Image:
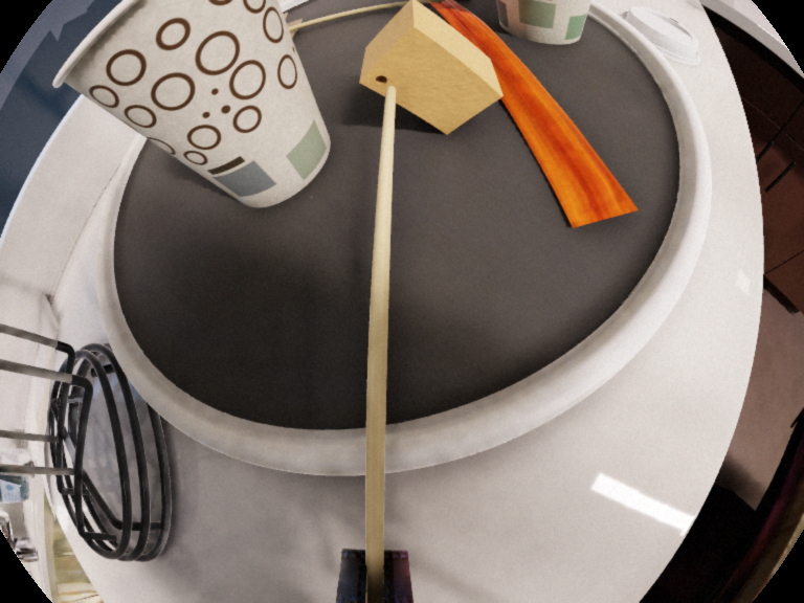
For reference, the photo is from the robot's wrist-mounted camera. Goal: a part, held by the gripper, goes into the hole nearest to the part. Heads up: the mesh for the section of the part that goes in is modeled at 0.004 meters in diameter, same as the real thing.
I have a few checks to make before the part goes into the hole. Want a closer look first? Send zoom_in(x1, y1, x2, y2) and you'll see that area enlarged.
zoom_in(320, 40, 430, 150)
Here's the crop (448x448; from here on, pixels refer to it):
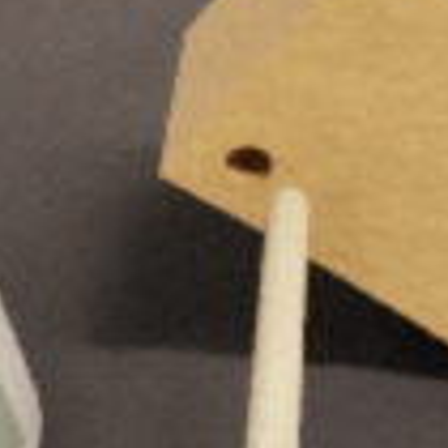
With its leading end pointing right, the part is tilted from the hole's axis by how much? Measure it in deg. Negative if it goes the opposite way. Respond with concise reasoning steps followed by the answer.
Leading end at [288, 195]
20 mm back along its center line: [279, 332]
If it were straight, that would be at [282, 326]
The difference has a component of 2.3 px left
At about 11.94 px/mm, that's 2.3 / 11.94 = 0.2 mm
Its back end leans asin(0.2 / 20) = 1° that way, so its leading end points right
Answer: 1
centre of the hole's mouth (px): [248, 165]
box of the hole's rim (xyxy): [223, 146, 273, 184]
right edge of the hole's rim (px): [273, 166]
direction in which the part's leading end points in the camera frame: [0.02, -0.97, 0.25]
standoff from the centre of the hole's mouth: 5.4 mm
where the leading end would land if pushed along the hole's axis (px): [290, 165]
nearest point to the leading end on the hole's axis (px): [245, 195]
